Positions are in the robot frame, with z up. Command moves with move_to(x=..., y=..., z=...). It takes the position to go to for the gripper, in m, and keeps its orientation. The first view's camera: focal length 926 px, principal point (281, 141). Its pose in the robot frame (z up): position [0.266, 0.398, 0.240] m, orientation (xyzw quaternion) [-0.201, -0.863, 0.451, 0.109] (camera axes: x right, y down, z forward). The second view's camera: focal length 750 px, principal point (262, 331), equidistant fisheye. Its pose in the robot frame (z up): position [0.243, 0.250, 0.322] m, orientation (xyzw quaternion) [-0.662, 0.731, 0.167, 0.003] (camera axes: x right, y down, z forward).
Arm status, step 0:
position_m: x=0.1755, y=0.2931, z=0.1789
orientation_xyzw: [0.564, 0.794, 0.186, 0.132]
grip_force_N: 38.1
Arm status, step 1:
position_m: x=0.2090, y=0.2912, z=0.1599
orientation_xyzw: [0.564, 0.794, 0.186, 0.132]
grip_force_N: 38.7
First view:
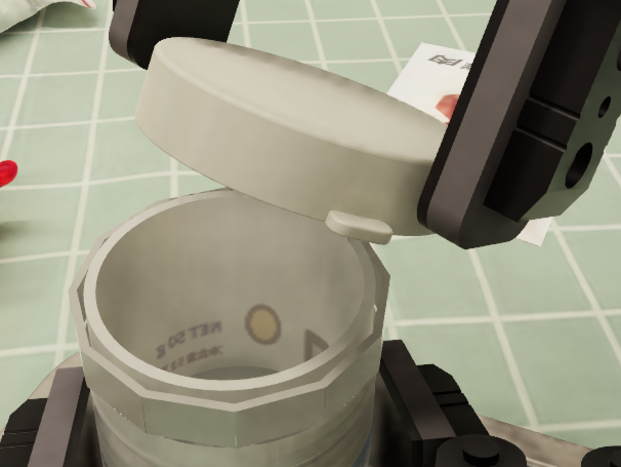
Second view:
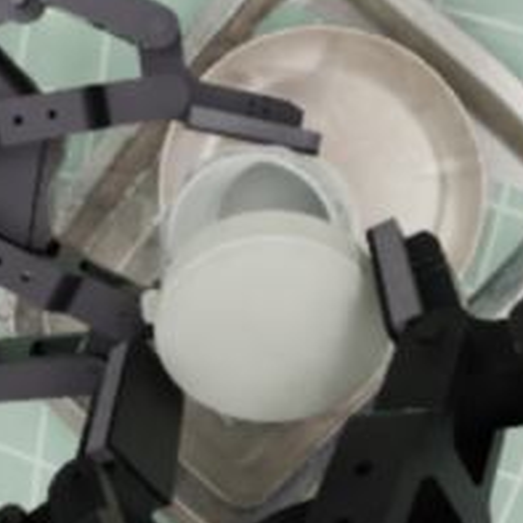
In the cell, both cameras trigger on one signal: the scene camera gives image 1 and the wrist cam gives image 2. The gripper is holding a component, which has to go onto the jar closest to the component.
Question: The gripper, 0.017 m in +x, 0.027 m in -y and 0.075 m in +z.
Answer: move_to(x=0.2260, y=0.2642, z=0.2349)
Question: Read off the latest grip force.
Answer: 38.7 N
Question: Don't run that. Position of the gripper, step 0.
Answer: x=0.1755, y=0.2931, z=0.1789
